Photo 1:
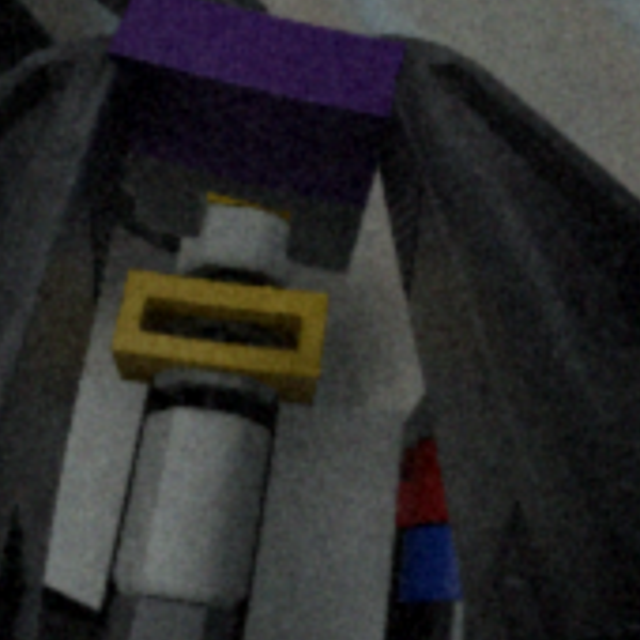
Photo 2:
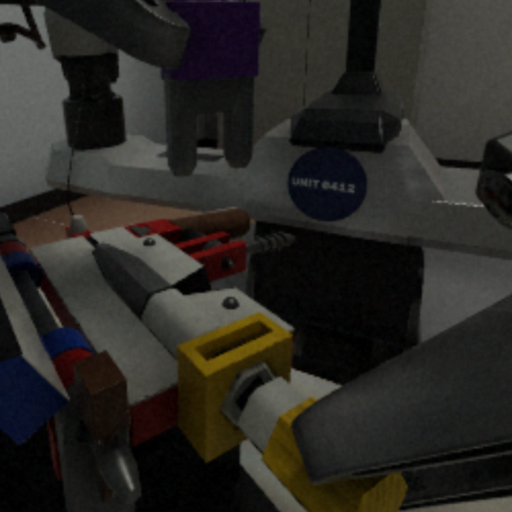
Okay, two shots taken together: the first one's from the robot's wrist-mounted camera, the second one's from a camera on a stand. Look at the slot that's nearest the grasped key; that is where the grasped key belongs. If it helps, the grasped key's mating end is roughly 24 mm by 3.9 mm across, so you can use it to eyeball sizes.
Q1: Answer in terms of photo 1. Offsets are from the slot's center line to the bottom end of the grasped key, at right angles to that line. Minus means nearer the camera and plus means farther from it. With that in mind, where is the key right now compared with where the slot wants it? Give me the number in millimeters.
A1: -7 mm
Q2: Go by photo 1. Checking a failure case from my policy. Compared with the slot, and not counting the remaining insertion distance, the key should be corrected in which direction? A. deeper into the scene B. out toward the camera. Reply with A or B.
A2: A
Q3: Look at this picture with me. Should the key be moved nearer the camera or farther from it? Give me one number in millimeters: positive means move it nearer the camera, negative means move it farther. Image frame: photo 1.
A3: -7 mm
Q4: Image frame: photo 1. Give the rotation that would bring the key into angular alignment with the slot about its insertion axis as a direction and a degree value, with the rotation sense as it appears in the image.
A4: anticlockwise 8 deg
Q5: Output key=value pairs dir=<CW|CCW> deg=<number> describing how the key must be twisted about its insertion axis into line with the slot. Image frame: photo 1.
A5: dir=CCW deg=8
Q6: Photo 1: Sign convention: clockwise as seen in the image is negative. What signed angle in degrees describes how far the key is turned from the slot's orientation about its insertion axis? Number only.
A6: -8
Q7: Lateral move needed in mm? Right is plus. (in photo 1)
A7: -3 mm
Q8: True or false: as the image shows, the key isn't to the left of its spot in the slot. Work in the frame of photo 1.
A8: True
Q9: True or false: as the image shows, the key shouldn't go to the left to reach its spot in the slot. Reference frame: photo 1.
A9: False
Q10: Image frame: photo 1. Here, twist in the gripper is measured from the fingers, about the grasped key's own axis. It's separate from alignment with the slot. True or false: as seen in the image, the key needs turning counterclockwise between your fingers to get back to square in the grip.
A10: True
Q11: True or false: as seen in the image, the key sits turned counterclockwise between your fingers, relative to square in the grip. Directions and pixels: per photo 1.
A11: False
